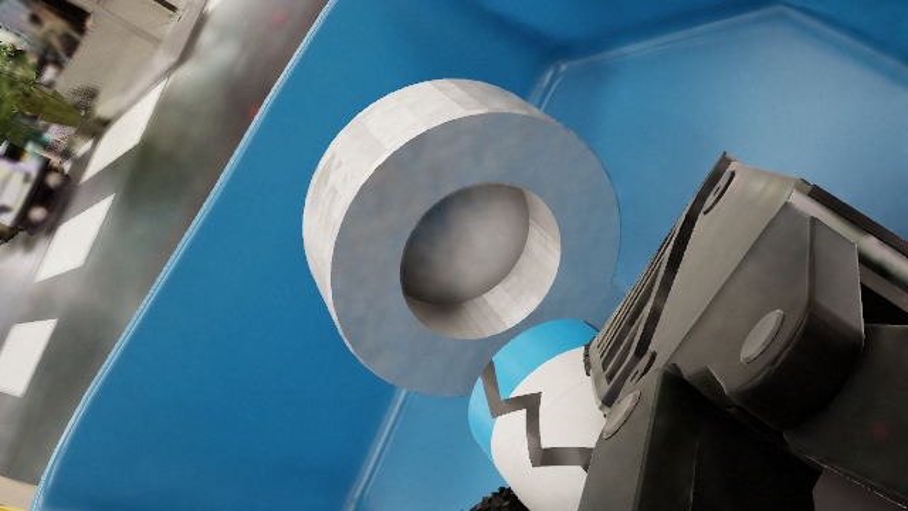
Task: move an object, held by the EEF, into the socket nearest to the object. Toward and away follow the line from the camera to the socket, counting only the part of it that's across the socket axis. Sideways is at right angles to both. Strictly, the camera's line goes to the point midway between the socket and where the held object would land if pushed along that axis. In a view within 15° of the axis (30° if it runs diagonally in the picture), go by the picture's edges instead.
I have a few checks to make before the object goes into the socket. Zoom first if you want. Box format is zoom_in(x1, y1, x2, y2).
zoom_in(210, 71, 650, 511)
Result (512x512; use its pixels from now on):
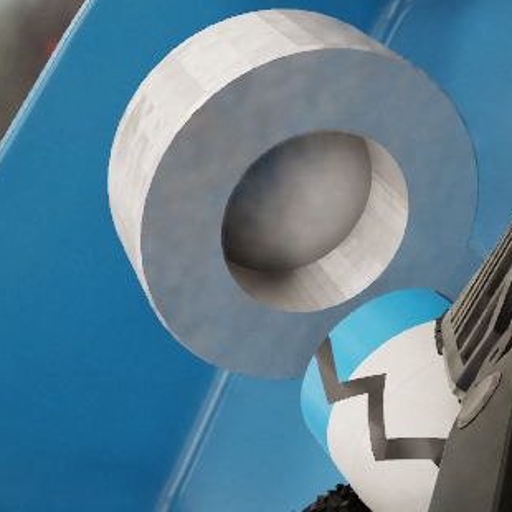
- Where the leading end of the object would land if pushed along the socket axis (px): (309,273)
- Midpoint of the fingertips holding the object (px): (437,406)

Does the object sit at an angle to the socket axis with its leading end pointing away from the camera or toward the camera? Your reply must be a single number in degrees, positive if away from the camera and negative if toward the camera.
-9
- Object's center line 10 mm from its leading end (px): (424,413)
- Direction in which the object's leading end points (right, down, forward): [-0.43, -0.47, 0.77]
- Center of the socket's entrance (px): (317,223)

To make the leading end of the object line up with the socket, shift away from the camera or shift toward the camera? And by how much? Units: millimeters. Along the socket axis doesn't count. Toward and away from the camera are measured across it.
6.4 mm toward

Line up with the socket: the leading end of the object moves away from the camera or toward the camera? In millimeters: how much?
6.4 mm toward
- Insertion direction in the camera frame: [-0.33, -0.40, 0.86]
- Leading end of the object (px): (385,369)
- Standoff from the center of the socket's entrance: 30.6 mm
